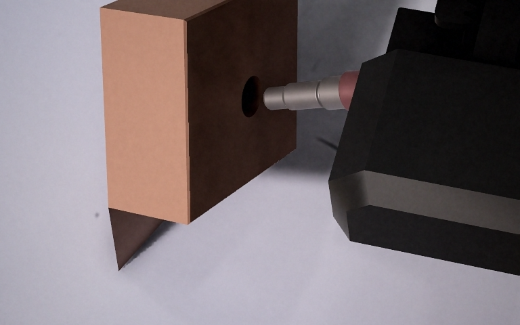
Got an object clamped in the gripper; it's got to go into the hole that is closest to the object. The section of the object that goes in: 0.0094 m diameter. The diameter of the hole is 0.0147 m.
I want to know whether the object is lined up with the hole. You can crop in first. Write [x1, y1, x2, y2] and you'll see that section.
[230, 0, 380, 150]
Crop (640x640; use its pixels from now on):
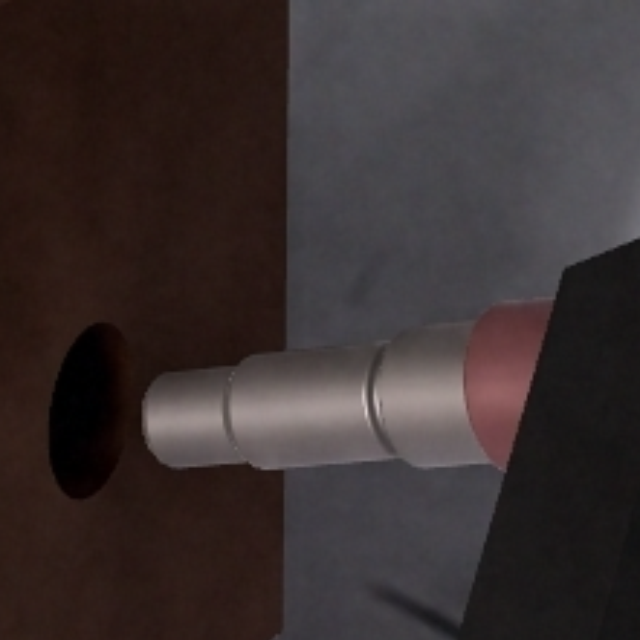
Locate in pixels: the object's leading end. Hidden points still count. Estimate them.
(164, 420)
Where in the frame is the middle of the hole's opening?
(91, 411)
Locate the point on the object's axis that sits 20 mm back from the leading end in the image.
(368, 402)
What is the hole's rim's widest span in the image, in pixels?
181 px
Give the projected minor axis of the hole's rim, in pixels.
81 px
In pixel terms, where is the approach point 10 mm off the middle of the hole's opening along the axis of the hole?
(201, 429)
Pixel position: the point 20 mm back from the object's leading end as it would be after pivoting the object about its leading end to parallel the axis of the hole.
(386, 458)
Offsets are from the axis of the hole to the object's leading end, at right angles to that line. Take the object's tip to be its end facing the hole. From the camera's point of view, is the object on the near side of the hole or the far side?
The far side.
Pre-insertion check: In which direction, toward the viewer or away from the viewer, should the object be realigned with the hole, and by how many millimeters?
Toward the viewer, 3 mm
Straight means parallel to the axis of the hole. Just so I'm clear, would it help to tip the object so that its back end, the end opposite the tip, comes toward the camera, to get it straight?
No
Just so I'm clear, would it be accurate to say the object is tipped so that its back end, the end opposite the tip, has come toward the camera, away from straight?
Yes
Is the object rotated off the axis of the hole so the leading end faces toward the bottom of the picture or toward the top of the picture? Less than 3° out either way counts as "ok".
Down
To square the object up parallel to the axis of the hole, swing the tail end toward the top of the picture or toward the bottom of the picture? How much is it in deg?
Down, 12°
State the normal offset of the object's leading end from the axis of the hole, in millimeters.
3 mm
